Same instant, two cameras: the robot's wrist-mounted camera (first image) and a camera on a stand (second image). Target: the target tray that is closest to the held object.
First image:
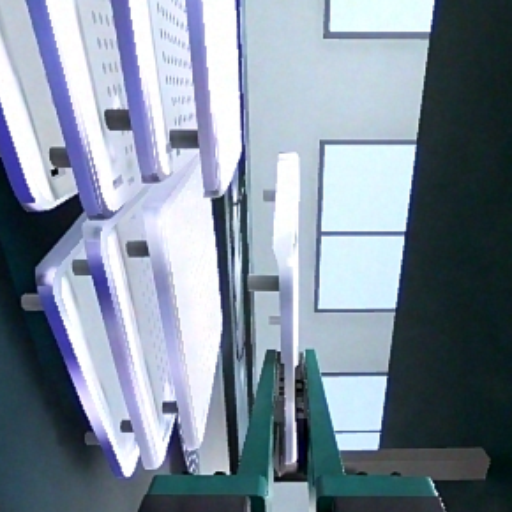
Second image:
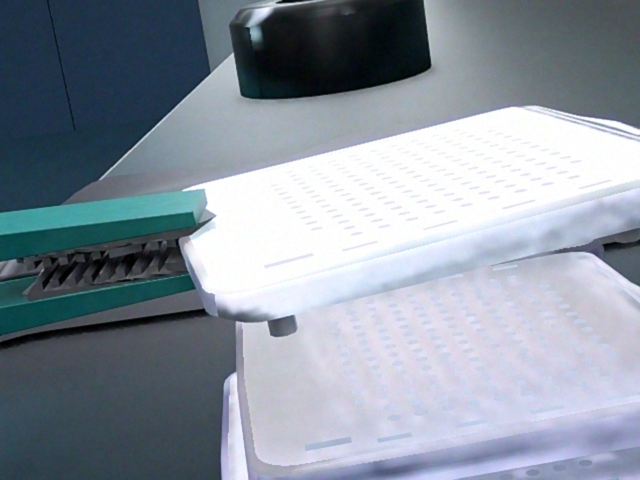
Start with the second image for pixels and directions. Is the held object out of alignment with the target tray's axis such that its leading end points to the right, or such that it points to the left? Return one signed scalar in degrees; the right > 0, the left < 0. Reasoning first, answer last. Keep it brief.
Leading end at (411, 244)
10 mm back along its center line: (404, 208)
If it were straight, that would be at (406, 207)
The difference has a component of 2.3 px to the left
At about 3.88 px/mm, that's 2.3 / 3.88 = 0.6 mm
Its tail end leans asin(0.6 / 10) = 3° that way, so its leading end points to the right
=> 3
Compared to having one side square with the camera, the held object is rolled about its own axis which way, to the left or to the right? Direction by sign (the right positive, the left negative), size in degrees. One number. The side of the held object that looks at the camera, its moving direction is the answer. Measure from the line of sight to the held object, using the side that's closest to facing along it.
13
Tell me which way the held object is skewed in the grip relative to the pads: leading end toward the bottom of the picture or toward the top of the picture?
Down
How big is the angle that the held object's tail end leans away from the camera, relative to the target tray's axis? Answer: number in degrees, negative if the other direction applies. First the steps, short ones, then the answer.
Leading end at (411, 244)
10 mm back along its center line: (404, 208)
If it were straight, that would be at (406, 207)
The difference has a component of 0.1 px further from the camera
At about 0.99 px/mm, that's 0.1 / 0.99 = 0.1 mm
Its tail end leans asin(0.1 / 10) = 1° that way, so its leading end points nearer to the camera
=> 1
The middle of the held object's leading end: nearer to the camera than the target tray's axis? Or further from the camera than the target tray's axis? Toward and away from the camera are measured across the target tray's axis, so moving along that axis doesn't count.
Nearer
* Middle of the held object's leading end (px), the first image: (261, 306)
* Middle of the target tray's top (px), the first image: (204, 293)
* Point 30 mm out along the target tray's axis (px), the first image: (262, 292)
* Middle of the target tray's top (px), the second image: (456, 340)
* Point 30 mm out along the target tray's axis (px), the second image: (443, 235)
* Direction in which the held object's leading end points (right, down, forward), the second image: [0.21, 0.94, 0.26]
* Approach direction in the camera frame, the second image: [0.15, 0.95, 0.27]
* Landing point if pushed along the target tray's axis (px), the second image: (425, 350)
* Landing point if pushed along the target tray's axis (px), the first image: (202, 307)
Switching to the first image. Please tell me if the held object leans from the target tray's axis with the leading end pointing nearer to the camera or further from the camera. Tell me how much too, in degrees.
3 deg further
